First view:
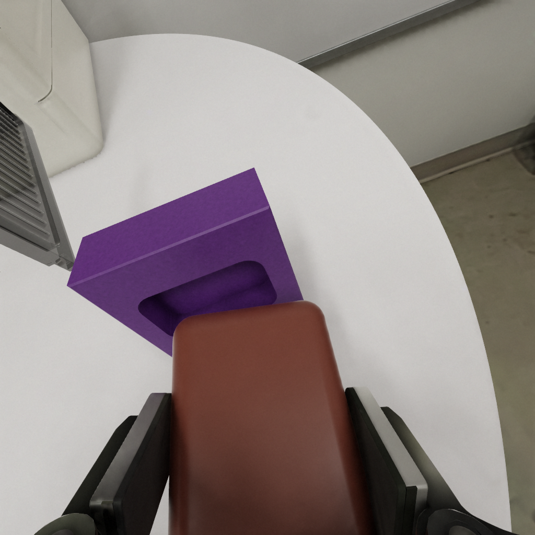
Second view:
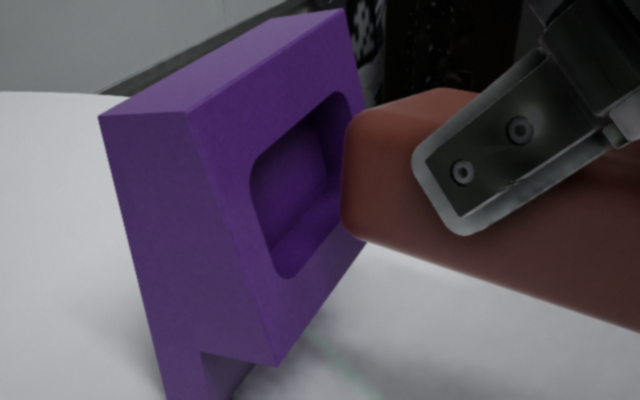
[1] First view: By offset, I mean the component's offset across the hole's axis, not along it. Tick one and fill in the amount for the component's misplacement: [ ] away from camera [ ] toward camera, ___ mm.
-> Toward camera, 5.0 mm
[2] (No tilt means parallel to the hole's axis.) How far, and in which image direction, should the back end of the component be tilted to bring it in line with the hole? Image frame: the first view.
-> 4° to the right
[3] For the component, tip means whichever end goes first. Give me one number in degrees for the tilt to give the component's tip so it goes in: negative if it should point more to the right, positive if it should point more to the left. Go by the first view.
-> +4°
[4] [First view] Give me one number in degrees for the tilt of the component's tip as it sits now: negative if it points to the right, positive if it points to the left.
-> -4°
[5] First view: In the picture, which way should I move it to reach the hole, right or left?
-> left
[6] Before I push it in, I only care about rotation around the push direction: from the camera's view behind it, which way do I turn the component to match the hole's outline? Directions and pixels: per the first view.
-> Counterclockwise
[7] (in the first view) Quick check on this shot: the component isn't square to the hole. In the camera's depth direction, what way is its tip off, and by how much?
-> Toward the camera, 12°
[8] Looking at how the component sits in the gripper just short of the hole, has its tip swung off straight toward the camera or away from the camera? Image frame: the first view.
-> Its tip has swung 12° toward the camera.
